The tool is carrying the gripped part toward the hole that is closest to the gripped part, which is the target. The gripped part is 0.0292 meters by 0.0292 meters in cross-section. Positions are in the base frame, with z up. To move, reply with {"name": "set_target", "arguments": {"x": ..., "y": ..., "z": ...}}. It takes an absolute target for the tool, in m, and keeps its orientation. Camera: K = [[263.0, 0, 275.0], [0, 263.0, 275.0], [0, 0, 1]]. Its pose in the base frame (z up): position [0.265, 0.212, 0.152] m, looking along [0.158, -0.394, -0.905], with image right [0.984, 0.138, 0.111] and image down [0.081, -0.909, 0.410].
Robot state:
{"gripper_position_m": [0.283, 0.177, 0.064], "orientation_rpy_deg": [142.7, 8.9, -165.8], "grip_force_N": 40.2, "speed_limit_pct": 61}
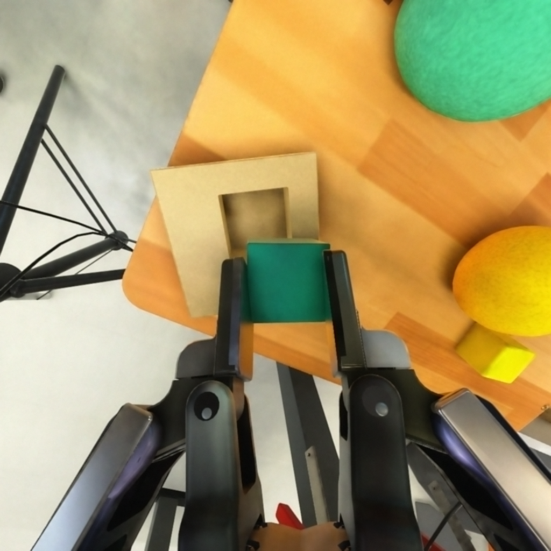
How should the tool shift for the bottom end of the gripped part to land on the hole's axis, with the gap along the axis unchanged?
{"name": "set_target", "arguments": {"x": 0.271, "y": 0.194, "z": 0.064}}
